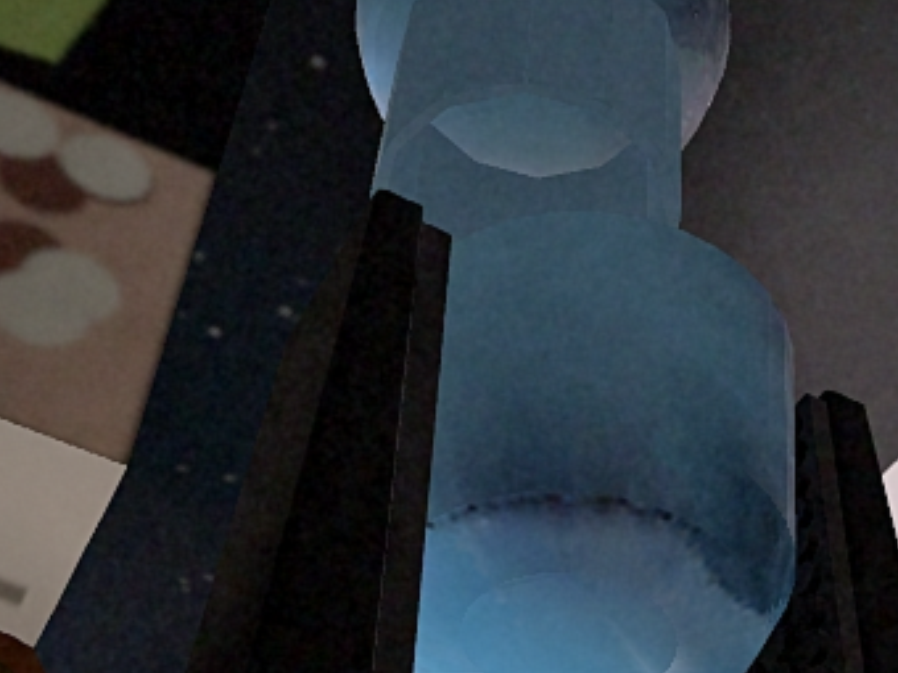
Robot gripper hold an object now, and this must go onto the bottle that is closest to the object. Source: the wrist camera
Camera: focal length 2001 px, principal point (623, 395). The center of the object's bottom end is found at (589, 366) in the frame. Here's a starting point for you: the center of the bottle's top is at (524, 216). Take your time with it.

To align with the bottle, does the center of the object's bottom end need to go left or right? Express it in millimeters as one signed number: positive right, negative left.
-8
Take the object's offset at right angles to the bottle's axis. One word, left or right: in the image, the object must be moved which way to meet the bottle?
left
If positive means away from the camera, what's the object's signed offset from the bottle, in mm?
-2 mm
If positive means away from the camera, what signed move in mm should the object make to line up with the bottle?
+2 mm
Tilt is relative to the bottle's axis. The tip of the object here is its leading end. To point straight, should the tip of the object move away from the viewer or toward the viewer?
away
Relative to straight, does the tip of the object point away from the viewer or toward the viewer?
toward
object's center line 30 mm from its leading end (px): (570, 617)
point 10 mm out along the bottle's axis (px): (518, 273)
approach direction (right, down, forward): [0.02, -0.65, 0.76]
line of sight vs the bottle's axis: 36°
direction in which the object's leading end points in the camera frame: [0.04, -0.72, 0.69]
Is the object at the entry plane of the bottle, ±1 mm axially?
no
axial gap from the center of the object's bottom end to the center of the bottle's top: 26 mm
